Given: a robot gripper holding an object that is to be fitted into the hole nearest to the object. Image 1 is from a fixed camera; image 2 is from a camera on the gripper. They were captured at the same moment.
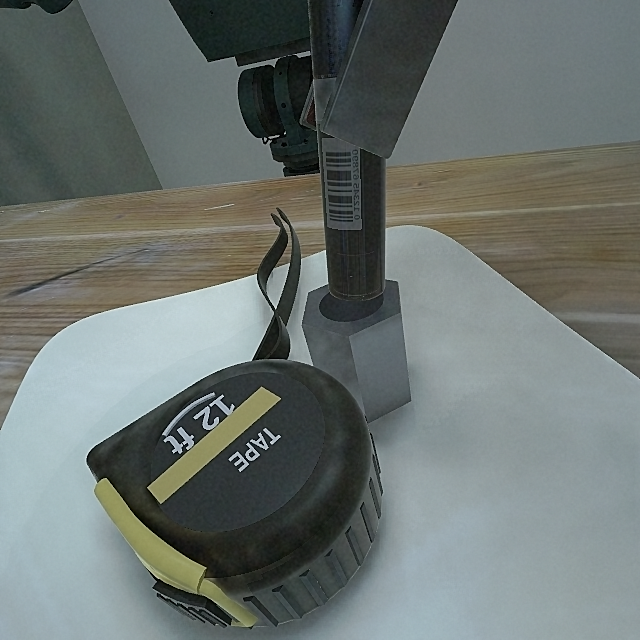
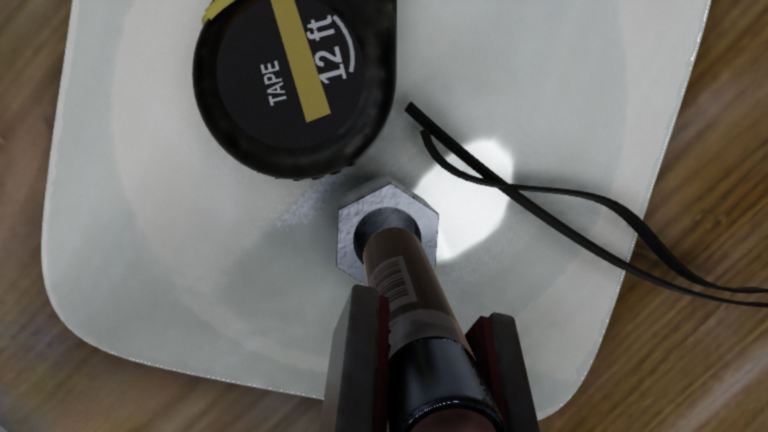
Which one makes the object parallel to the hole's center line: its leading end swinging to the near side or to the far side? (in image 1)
far side
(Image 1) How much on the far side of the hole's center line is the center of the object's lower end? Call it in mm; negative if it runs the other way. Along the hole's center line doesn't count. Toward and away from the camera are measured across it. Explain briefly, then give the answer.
Image 1: leading end at [356, 290], hole at [350, 301]
Image 2: leading end at [392, 253], hole at [387, 240]
Let g be the gap along the axis, d the offset away from image 1's camera, and s the offset to the right in image 1
s ≈ 2.5 mm
In image 1 it looks 3.2 mm out along the axis: 0.83 g + 0.56 d - 0.01 s = 3.2
In image 2 it looks 0.5 mm across the axis (right is positive): 0.76 d - 0.65 s = 0.5
Solving: g = 2.0 mm, d = 2.8 mm
Final answer: +2.8
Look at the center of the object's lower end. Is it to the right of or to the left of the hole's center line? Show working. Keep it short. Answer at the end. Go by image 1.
Leading end at [356, 290], hole at [350, 301]
Gap along the axis ≈ 2.0 mm
Pushed straight in, it lands at [357, 295]
Its miss has a component of 7.8 px right
Scale that way ≈ 3.11 px/mm
Offset = 7.8 / 3.11 = 2.5 mm
Final answer: right
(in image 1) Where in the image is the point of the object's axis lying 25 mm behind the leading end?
[354, 213]
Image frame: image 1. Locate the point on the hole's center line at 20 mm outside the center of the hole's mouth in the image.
[340, 246]
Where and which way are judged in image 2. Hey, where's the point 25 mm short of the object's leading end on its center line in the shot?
[404, 292]
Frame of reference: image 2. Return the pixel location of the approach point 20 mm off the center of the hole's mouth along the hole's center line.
[391, 256]
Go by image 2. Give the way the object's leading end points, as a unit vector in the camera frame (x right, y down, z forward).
[-0.10, -0.33, 0.94]
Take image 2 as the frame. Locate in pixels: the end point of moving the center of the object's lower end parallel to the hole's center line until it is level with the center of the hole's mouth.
[392, 252]
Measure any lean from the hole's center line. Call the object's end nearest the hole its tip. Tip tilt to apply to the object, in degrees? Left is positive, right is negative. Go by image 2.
-3°
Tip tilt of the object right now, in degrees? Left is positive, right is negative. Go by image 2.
+3°
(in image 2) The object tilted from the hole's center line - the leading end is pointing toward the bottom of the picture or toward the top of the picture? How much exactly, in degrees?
10° up
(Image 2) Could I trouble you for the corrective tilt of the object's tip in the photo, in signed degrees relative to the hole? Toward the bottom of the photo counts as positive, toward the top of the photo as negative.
+10°
